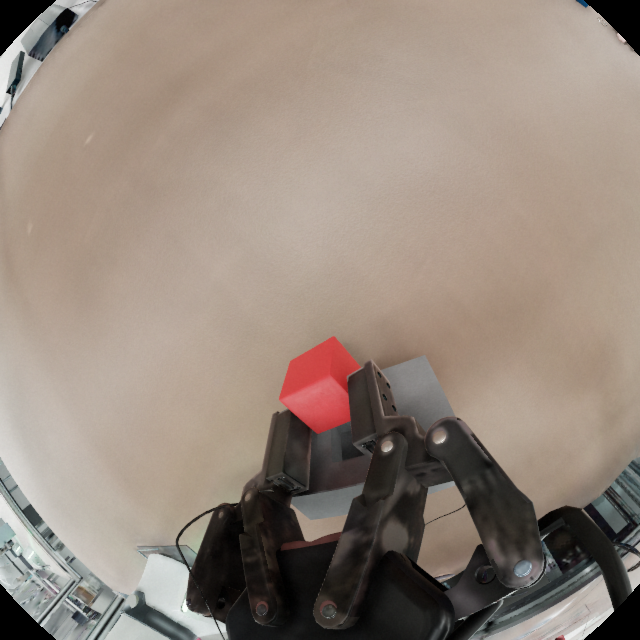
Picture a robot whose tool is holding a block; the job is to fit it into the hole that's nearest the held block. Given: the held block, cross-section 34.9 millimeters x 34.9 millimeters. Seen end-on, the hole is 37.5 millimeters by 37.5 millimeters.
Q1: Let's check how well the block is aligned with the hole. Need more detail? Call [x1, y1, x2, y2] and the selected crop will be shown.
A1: [270, 290, 450, 470]
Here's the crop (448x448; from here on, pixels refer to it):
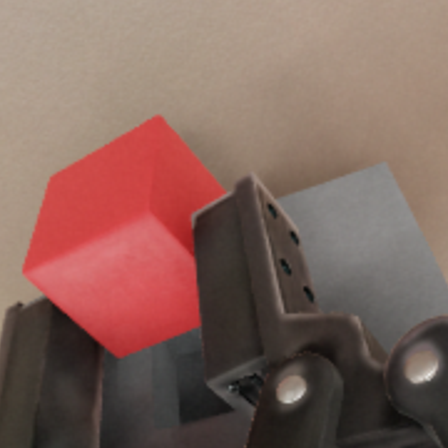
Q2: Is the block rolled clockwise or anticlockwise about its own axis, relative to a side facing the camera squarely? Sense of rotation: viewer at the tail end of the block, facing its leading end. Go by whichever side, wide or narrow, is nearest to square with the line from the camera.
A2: Clockwise
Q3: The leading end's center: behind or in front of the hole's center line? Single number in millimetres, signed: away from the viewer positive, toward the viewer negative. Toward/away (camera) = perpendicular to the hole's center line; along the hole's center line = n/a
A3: 16
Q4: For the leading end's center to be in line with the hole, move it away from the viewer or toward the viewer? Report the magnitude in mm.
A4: Toward, 16 mm
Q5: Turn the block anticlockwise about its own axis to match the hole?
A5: Yes
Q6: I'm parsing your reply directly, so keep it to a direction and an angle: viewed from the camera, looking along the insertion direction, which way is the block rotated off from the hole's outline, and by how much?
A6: clockwise 6°
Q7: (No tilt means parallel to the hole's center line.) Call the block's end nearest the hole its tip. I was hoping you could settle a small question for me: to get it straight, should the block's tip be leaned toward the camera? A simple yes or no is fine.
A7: No
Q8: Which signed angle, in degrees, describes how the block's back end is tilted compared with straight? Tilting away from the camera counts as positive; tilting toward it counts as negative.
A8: +6°
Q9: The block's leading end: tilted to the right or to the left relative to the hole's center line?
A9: Right
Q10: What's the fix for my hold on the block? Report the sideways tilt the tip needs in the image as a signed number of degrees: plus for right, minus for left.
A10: -15°
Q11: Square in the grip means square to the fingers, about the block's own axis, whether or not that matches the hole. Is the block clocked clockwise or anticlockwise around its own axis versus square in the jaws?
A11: Clockwise
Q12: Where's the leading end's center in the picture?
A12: [181, 282]
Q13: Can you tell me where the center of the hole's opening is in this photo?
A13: [226, 346]
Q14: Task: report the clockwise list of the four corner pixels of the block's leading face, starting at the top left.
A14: [131, 260], [241, 206], [245, 310], [117, 361]
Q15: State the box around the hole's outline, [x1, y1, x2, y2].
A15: [149, 268, 320, 430]
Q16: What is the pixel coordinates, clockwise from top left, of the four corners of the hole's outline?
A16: [149, 310], [289, 268], [320, 387], [154, 430]
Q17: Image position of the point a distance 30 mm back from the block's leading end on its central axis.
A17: [105, 204]
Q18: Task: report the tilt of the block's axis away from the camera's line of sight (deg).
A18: 55°
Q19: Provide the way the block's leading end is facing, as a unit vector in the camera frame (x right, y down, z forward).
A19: [0.61, 0.72, 0.34]
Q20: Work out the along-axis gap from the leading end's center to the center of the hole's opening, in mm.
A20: 10 mm
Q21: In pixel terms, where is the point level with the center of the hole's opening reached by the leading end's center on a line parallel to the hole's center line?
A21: [194, 307]
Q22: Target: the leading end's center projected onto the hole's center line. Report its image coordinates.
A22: [215, 321]
